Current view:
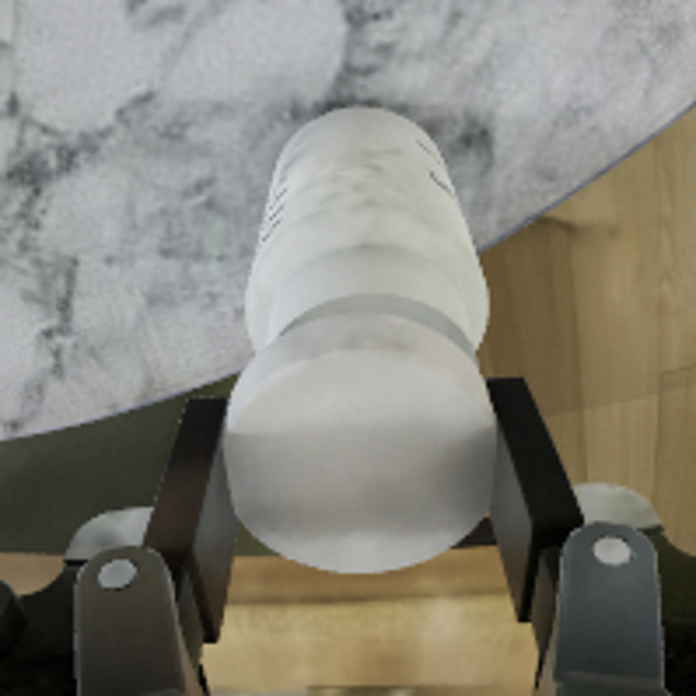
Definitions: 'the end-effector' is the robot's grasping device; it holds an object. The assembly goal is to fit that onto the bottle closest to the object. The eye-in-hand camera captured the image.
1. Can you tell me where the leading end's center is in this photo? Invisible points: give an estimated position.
(360, 432)

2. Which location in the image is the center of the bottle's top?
(371, 386)

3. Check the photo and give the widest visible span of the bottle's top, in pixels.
217

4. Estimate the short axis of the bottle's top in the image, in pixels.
167

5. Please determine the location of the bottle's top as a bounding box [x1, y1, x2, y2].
[263, 294, 479, 461]

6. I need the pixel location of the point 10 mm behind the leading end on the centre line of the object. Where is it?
(361, 467)

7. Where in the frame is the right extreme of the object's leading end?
(492, 426)

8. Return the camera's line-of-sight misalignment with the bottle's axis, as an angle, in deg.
40

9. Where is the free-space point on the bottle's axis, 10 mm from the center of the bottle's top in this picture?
(372, 422)

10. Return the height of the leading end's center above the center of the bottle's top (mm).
11

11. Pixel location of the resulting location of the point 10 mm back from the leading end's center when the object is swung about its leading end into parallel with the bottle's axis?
(361, 473)

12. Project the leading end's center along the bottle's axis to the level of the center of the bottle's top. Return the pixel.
(359, 393)

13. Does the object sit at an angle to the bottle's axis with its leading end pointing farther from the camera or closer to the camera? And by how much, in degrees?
8 degrees farther

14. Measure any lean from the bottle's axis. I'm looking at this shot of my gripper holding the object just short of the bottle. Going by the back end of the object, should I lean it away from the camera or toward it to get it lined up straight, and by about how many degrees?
Away from the camera, 8°
